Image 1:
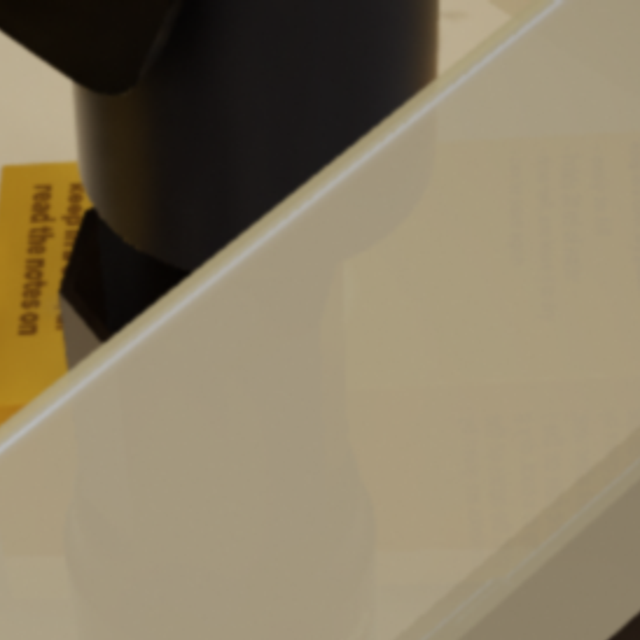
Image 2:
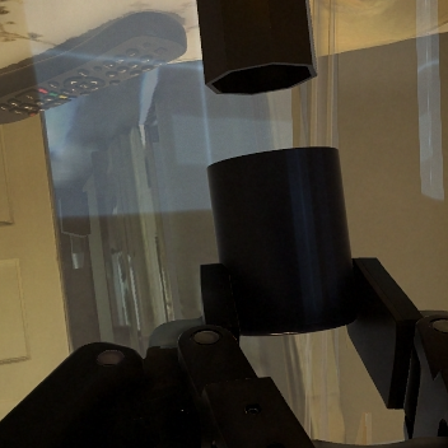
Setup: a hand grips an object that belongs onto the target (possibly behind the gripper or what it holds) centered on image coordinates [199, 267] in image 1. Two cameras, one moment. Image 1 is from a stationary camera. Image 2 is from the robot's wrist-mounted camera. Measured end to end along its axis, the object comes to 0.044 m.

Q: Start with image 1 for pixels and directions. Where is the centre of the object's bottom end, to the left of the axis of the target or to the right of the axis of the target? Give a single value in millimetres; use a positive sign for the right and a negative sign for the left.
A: 6.3
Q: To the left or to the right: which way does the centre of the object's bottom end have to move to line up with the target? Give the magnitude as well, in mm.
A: 6.3 mm left
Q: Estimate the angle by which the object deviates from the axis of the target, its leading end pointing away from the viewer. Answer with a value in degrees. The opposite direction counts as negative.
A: -1
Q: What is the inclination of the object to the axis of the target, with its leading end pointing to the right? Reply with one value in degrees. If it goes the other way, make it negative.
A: -1
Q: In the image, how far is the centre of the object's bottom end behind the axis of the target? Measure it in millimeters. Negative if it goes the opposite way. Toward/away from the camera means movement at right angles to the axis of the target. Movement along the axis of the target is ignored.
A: -2.5
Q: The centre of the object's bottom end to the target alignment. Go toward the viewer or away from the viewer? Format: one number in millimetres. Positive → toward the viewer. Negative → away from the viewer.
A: -2.5
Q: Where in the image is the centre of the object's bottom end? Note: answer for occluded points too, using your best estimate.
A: [256, 147]
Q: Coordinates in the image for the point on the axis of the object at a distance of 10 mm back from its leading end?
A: [254, 73]
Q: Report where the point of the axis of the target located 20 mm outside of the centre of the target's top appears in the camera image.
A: [189, 129]
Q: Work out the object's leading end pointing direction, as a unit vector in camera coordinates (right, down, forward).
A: [0.06, 0.62, 0.79]
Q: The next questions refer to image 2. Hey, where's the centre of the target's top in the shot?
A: [261, 80]
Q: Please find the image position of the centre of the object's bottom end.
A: [271, 159]
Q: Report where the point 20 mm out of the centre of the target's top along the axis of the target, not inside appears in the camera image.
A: [270, 158]
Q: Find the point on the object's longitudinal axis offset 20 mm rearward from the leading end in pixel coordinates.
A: [281, 235]
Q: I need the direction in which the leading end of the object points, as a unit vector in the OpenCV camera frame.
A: [-0.12, -0.99, 0.03]
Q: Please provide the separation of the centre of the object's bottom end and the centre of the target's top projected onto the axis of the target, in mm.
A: 19.5
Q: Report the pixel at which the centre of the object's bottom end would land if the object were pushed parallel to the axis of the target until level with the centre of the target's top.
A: [263, 86]
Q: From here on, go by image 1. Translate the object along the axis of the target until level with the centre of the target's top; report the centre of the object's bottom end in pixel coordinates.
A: [262, 282]
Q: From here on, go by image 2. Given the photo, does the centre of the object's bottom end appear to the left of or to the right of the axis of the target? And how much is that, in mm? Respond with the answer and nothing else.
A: 0.3 mm right
